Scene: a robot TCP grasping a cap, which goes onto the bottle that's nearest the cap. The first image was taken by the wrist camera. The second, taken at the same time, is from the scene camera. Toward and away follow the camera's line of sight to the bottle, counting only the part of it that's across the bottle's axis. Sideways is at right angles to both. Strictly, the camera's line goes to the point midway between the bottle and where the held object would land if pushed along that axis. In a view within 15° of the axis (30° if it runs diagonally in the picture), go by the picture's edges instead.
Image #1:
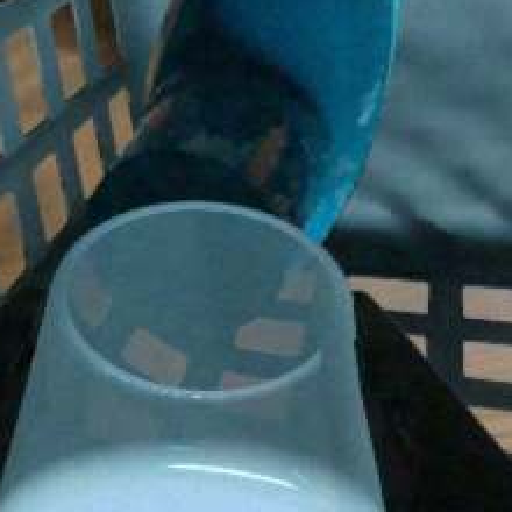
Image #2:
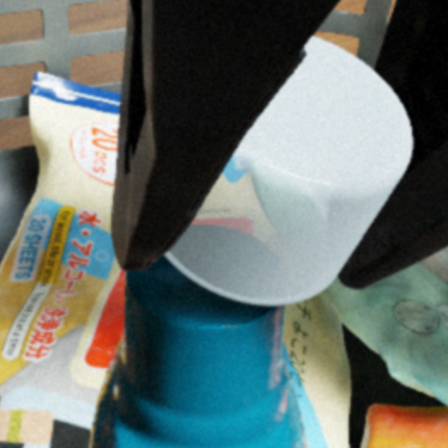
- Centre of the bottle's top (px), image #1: (180, 250)
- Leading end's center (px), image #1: (201, 308)
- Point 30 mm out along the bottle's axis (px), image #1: (79, 441)
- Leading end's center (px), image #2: (241, 222)
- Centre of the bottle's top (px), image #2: (206, 268)
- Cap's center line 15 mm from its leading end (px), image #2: (275, 157)
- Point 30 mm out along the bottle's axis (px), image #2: (214, 112)
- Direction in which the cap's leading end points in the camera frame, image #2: [-0.23, 0.68, 0.69]
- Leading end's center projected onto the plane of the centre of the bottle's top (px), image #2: (238, 267)
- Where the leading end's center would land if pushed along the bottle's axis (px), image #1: (222, 260)
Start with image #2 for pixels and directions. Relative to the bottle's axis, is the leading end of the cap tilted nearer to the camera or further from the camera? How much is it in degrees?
9 degrees further
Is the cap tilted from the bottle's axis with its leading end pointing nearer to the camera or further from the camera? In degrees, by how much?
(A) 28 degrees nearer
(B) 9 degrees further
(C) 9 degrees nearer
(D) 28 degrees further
B
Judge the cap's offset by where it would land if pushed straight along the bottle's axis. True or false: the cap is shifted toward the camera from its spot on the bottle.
False
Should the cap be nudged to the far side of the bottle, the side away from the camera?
No
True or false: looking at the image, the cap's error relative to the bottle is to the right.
True
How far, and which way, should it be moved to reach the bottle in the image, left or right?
5 mm left
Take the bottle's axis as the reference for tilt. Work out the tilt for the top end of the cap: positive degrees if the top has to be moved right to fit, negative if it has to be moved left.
-16°
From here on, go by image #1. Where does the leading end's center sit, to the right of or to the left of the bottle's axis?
Right
